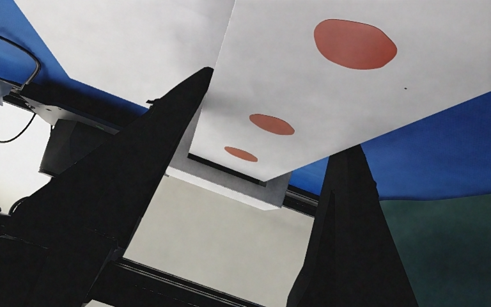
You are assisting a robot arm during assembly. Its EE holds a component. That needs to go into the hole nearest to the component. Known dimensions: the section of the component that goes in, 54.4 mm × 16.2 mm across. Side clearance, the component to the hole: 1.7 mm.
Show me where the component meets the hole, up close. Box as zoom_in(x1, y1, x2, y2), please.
zoom_in(120, 0, 390, 270)
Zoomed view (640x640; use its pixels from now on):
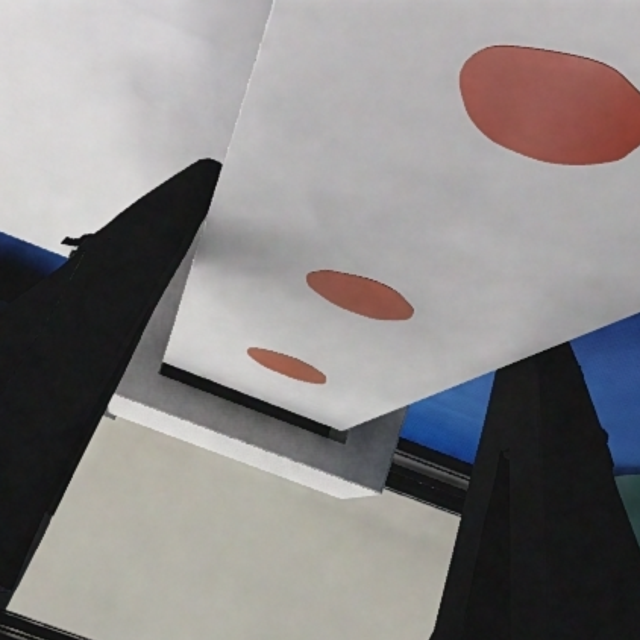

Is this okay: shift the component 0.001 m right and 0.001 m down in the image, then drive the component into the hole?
Yes. It's already straight, so go ahead.

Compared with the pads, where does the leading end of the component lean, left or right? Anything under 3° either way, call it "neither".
neither
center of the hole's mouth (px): x=263, y=378
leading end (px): x=262, y=370
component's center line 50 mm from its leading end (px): x=300, y=332
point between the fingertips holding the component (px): x=386, y=228
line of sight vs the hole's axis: 13.7°
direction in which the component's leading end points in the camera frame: [-0.21, 0.18, 0.96]

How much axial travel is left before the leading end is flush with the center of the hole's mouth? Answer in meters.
Hard to tell when looking along the axis: roughly 0.000 to 0.017 m. A side view would settle it.
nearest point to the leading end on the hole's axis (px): x=267, y=375
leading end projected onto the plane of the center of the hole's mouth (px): x=259, y=374
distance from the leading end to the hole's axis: 0.002 m
